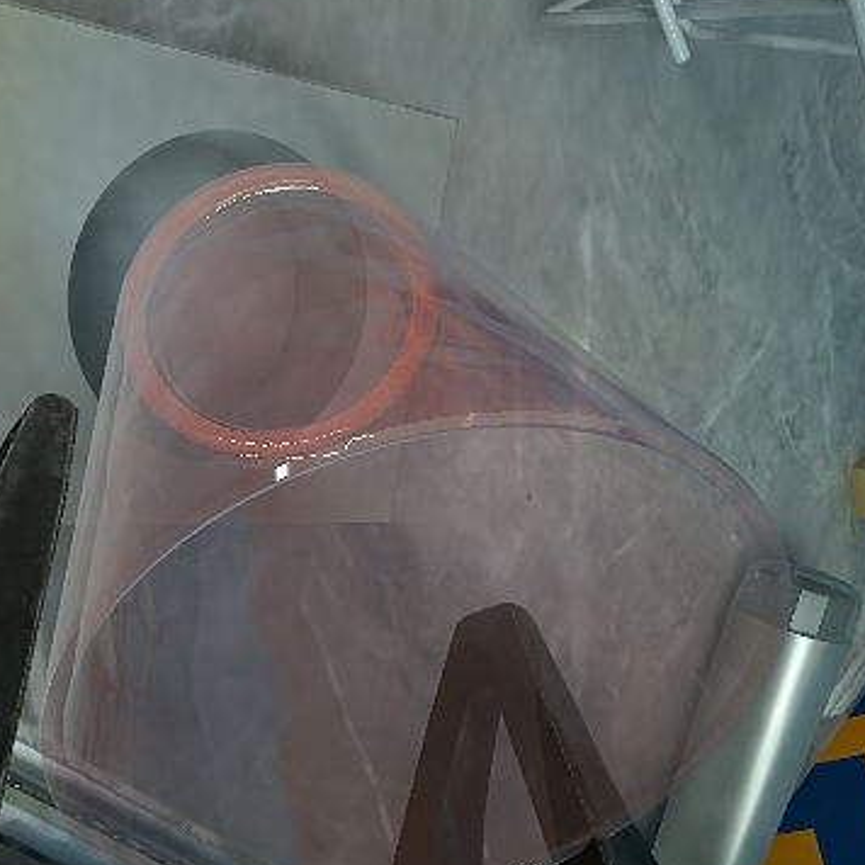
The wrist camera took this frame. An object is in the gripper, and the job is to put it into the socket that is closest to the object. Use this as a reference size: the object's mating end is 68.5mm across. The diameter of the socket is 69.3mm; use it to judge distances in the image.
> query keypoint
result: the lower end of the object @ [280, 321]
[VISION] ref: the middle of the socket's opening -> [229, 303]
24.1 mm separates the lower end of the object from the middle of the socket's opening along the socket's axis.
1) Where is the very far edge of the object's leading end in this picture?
[416, 364]
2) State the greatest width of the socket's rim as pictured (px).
332
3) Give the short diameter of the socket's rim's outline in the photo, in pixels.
298
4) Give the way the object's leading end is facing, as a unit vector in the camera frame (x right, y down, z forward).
[-0.16, -0.59, 0.79]
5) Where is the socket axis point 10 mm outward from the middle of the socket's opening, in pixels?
[249, 308]
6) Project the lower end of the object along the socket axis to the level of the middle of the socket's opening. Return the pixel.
[228, 308]
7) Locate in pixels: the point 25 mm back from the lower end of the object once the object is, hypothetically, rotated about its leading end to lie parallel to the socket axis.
[350, 338]
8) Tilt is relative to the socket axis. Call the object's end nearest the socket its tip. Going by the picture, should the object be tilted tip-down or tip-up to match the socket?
tip-down
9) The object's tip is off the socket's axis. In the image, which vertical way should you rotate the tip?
Down
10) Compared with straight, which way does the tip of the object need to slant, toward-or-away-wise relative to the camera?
Toward the camera
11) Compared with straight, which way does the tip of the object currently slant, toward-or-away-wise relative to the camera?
Away from the camera
